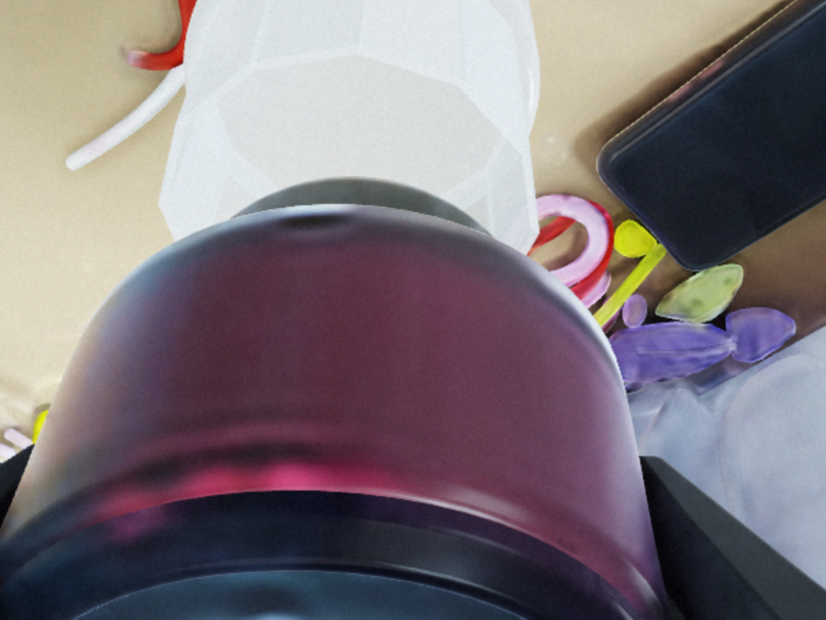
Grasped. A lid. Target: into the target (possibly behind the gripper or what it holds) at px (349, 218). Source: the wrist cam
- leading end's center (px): (360, 302)
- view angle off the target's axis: 39 degrees
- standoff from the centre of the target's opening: 19.5 mm
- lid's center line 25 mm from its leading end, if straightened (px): (349, 436)
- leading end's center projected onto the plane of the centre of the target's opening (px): (367, 220)
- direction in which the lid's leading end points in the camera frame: [0.02, -0.63, 0.78]
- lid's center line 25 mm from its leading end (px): (349, 428)
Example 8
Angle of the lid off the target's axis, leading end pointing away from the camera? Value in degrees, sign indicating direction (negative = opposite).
+4
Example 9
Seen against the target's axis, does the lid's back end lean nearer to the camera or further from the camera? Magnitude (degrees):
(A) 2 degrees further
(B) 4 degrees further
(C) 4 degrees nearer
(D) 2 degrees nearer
C
